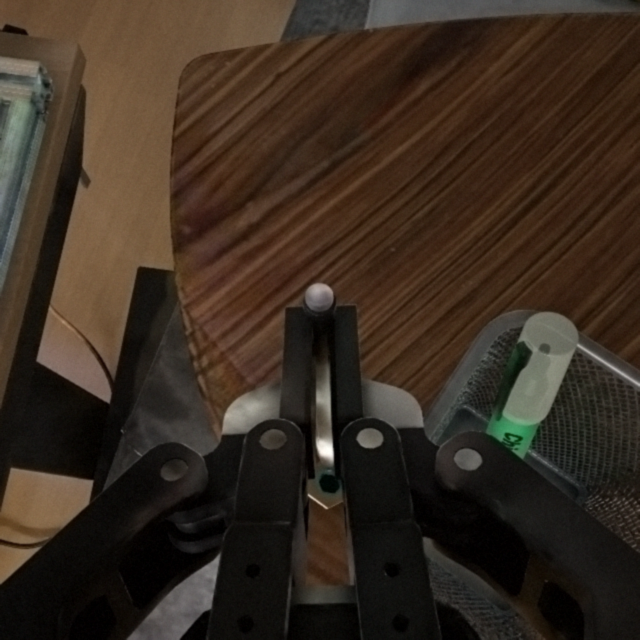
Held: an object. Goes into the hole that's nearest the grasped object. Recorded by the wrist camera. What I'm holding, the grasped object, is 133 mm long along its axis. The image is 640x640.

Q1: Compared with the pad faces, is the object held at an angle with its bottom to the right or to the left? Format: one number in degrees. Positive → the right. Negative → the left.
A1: -1

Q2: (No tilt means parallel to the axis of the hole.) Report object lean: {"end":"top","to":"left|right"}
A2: {"end":"top","to":"left"}

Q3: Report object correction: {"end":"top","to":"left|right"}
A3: {"end":"top","to":"right"}
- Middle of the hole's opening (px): (330,481)

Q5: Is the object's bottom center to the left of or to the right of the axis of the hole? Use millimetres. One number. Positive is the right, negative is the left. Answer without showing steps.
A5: -0.4

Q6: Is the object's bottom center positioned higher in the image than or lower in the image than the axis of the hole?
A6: Higher

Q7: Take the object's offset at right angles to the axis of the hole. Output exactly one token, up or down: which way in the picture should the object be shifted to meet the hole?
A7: down
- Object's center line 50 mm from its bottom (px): (326,423)
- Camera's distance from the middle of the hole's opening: 28.6 cm

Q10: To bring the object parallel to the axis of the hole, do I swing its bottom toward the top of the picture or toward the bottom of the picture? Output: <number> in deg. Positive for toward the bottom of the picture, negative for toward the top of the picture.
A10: -14

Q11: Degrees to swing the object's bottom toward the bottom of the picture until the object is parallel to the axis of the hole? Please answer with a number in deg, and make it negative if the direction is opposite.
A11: -14

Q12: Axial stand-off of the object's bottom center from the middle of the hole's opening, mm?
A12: Unclear from nearly end-on: probably 0 to 21 mm. A look from the side would help.
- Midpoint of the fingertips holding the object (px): (322,335)
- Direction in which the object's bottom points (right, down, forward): [0.03, 0.48, 0.88]
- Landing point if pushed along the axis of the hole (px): (329,468)
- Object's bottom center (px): (329,468)
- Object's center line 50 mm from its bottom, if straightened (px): (331,459)
